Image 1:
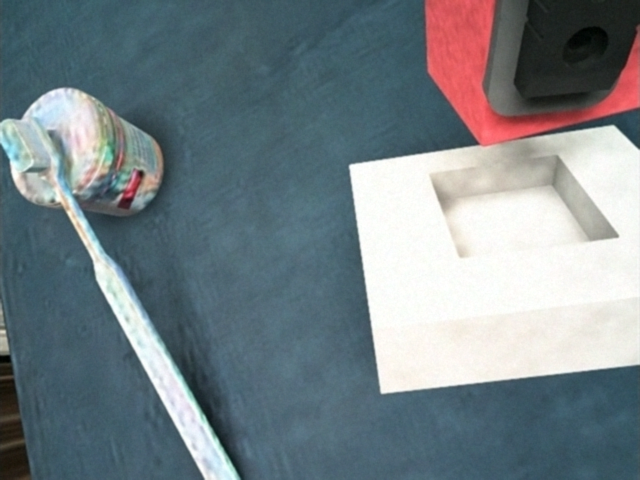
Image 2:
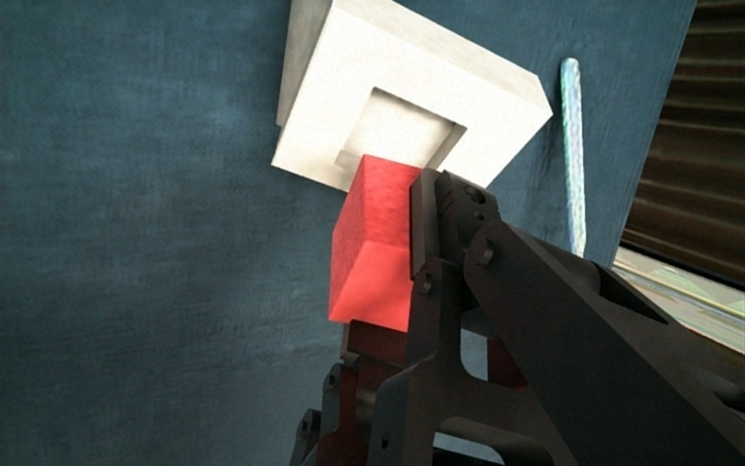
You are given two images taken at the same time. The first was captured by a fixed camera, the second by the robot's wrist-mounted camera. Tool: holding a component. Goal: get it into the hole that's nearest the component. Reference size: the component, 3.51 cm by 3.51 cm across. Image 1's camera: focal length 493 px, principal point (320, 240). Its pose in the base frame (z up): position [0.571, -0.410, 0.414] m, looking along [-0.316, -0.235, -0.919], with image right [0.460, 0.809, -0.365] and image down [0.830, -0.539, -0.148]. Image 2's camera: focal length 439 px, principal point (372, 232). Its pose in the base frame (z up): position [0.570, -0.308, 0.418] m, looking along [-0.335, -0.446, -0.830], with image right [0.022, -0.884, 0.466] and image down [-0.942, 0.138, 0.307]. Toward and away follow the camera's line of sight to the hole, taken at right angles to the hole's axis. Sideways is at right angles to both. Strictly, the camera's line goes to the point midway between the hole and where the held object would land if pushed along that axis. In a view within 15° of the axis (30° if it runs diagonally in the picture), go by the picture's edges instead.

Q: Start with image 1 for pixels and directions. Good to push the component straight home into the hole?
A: Not yet. Tilt the component's tail end 4° away from the camera, pivoting on its leading end. Turn it 7° clockwise, as seen from its tail end. Then slide it straight in.

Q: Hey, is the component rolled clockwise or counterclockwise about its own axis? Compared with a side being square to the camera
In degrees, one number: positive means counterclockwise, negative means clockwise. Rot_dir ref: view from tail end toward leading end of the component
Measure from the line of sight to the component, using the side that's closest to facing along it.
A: +28
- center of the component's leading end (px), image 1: (527, 87)
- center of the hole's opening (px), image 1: (513, 201)
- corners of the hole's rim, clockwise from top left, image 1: (428, 173), (557, 154), (620, 237), (459, 258)
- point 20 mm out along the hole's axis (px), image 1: (521, 135)
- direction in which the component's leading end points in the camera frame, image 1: [0.19, 0.70, 0.69]
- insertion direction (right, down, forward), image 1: [0.15, 0.75, 0.65]
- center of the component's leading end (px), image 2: (398, 208)
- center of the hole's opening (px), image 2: (397, 146)
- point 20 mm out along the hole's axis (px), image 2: (397, 183)
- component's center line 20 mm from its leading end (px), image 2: (402, 254)
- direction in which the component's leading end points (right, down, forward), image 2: [-0.03, -0.72, 0.69]
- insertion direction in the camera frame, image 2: [0.04, -0.75, 0.66]
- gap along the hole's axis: 3.2 cm
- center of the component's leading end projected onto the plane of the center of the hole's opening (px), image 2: (398, 146)
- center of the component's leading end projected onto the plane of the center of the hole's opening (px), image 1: (513, 202)

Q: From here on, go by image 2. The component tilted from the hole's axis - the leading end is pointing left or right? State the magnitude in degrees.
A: left, 4°

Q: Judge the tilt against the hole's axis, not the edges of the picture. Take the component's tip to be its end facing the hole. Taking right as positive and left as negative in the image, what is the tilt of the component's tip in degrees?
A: -4°
